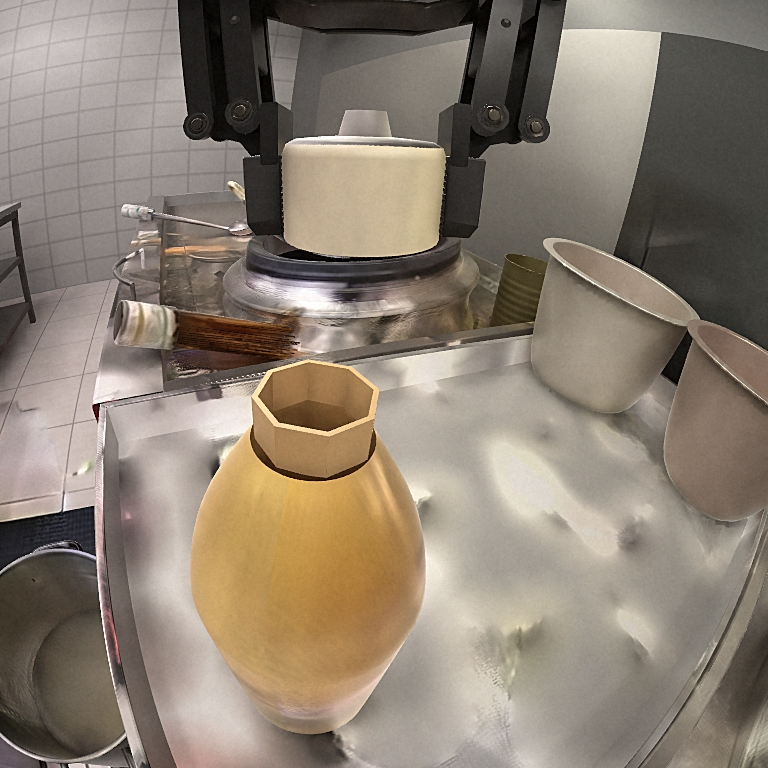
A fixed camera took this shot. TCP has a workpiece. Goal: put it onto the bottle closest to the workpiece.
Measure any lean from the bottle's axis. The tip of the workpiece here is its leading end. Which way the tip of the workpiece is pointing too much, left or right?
It points too much to the right.
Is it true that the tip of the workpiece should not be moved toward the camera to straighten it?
No
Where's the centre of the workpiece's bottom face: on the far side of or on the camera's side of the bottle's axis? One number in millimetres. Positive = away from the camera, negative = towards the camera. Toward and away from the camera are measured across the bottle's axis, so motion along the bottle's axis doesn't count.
17
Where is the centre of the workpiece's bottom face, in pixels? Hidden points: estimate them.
(361, 237)
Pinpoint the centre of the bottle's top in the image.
(316, 392)
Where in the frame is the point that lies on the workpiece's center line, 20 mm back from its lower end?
(364, 156)
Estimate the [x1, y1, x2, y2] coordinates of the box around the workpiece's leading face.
[284, 219, 437, 263]
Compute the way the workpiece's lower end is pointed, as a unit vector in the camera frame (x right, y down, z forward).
[-0.06, 0.79, 0.61]
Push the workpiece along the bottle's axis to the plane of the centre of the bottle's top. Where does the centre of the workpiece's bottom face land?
(346, 359)
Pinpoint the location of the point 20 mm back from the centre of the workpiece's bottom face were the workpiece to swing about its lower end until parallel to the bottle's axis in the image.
(372, 156)
